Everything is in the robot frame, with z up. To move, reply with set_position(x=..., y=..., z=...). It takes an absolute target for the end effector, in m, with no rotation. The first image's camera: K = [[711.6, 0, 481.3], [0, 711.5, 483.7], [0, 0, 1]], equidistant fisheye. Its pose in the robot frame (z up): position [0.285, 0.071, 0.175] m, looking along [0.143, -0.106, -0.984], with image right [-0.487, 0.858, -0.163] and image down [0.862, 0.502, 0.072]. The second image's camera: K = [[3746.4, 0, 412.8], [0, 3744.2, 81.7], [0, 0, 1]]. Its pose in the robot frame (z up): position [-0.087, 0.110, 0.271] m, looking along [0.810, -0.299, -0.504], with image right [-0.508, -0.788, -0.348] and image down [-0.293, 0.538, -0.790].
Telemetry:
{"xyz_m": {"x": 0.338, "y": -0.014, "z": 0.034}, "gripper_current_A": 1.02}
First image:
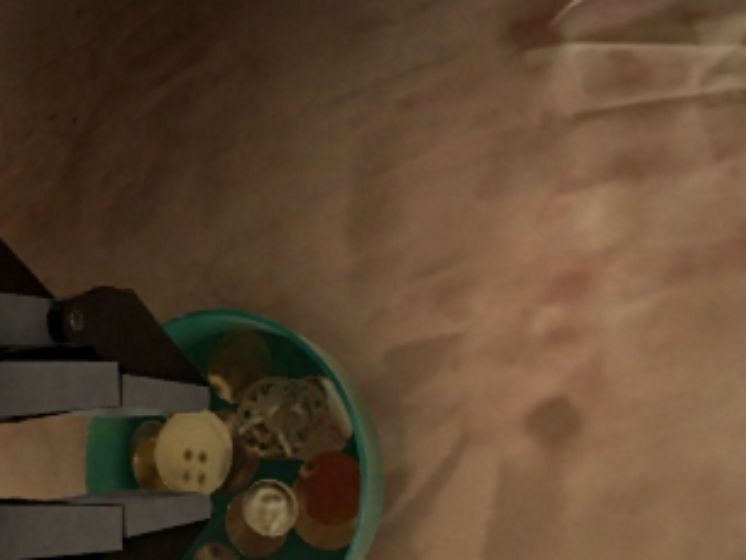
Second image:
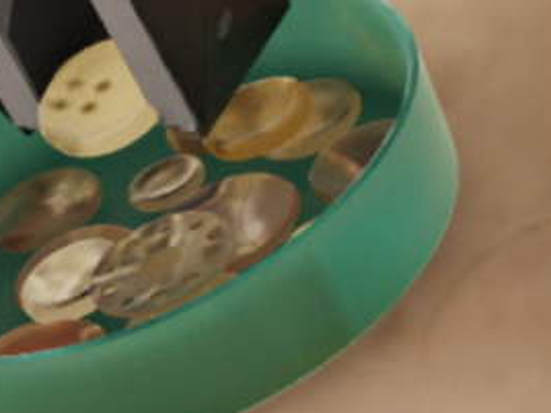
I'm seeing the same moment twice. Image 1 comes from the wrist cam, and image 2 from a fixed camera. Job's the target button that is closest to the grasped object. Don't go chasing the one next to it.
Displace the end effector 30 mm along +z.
set_position(x=0.338, y=-0.014, z=0.064)
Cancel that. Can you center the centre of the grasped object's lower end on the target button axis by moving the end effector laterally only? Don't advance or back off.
set_position(x=0.343, y=-0.022, z=0.034)
